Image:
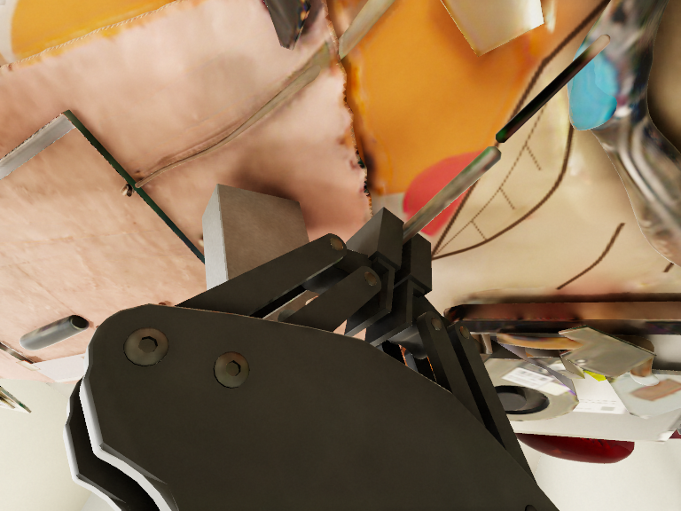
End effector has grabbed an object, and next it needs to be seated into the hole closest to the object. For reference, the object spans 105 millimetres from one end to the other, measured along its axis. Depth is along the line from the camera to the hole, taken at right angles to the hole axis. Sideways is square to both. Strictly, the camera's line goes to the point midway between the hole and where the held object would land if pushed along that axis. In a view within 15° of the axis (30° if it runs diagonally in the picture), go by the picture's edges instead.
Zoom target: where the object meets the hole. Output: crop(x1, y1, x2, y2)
crop(240, 270, 340, 370)
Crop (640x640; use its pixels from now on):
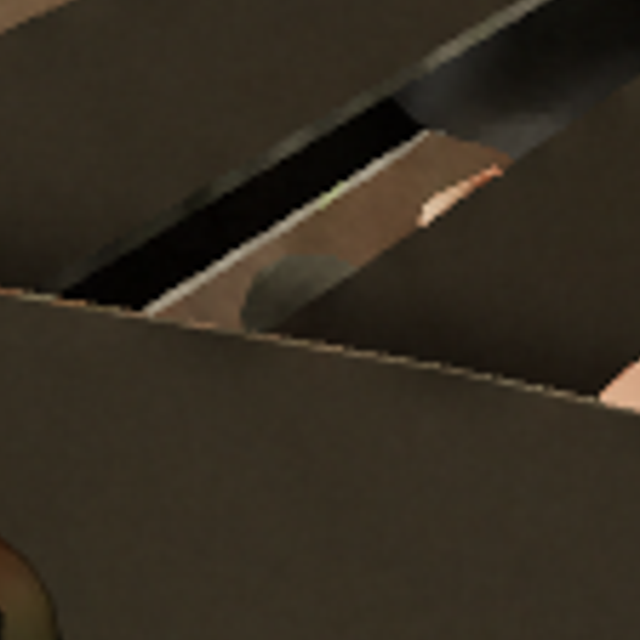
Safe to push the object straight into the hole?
No. Swing the object's back end 7 deg toward the viewer, pivoting on its leading end. Move the object 3.4 mm toward the top of the picture and 2.0 mm toward the viewer. Then slide it straight in.
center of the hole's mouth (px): (326, 333)
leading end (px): (478, 270)
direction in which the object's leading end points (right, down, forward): [-0.59, 0.60, 0.54]
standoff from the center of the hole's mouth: 11.3 mm
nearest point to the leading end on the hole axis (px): (416, 245)
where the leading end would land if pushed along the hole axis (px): (385, 356)
